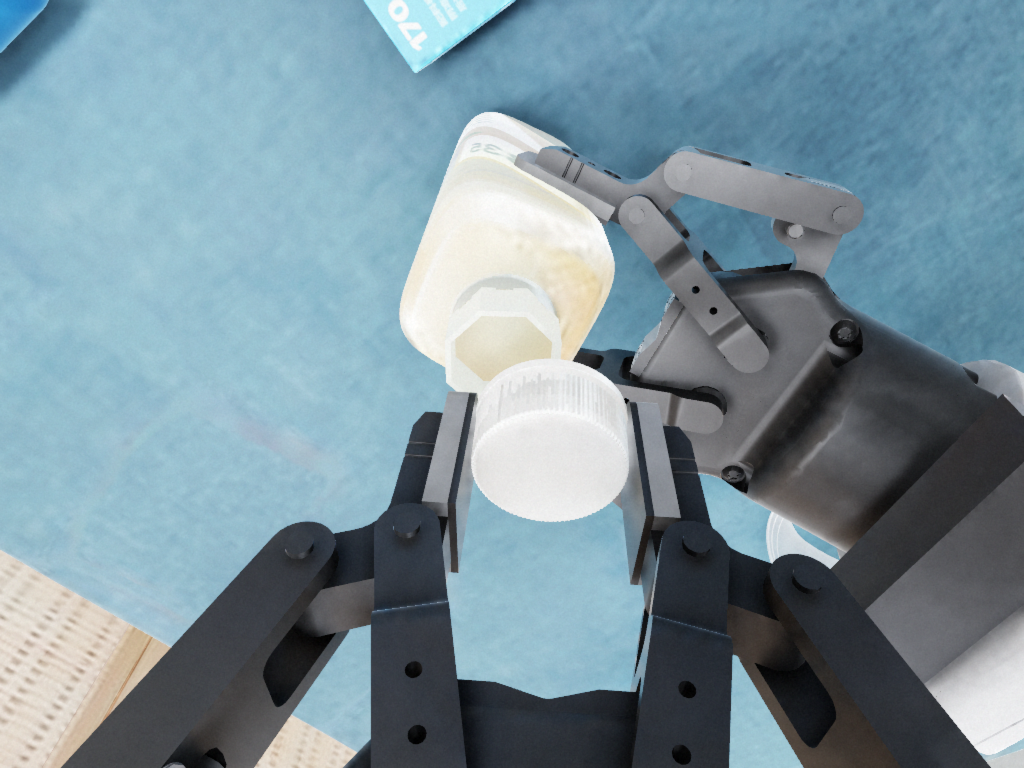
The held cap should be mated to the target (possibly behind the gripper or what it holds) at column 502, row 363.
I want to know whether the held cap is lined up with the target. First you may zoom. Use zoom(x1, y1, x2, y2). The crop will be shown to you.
zoom(380, 240, 700, 560)
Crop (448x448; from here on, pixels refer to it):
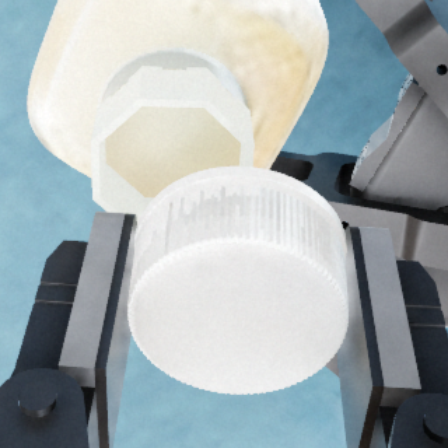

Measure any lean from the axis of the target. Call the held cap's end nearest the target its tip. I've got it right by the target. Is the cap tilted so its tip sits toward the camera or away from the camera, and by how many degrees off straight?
Tip toward the camera, 7°

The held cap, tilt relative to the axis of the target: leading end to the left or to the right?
Right

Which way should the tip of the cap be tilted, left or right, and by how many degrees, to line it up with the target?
Left, 4 degrees

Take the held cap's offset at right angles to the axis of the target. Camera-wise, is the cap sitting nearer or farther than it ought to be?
farther
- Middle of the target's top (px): [170, 173]
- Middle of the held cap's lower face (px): [239, 250]
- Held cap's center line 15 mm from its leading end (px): [237, 312]
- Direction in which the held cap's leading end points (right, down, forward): [0.07, -0.62, 0.78]
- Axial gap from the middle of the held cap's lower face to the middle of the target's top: 12.4 mm
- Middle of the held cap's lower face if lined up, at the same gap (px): [169, 209]
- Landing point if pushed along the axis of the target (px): [236, 212]
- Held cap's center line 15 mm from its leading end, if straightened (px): [243, 304]
